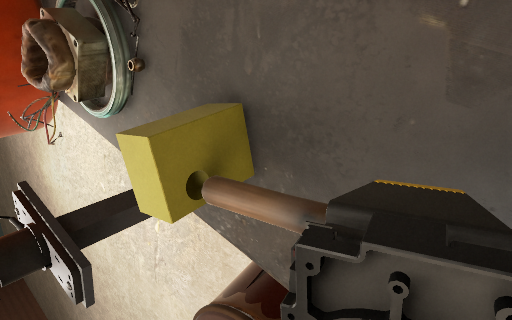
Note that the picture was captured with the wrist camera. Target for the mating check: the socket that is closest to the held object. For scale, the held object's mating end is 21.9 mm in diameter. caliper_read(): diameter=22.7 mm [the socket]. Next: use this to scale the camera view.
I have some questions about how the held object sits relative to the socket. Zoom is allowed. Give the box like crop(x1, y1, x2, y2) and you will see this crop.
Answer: crop(160, 130, 290, 260)
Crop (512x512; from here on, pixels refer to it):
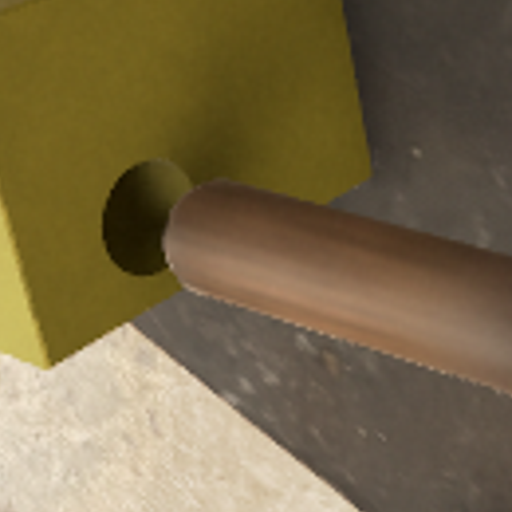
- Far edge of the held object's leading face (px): (226, 238)
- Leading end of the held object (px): (194, 230)

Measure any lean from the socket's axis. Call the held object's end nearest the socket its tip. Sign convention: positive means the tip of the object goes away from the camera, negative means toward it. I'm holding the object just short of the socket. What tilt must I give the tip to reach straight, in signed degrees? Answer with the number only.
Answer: 5

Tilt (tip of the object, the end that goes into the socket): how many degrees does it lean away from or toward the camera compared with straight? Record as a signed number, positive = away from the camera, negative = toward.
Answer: -5°

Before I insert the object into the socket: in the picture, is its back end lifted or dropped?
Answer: Dropped
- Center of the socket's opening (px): (150, 217)

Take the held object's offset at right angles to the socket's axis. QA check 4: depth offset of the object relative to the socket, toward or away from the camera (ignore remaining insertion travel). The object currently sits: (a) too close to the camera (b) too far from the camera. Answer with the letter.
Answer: b

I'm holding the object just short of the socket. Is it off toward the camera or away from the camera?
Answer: It's off away from the camera.
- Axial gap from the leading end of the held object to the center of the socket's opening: 7.1 mm
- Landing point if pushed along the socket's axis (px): (171, 224)
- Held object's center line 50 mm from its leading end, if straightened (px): (393, 278)
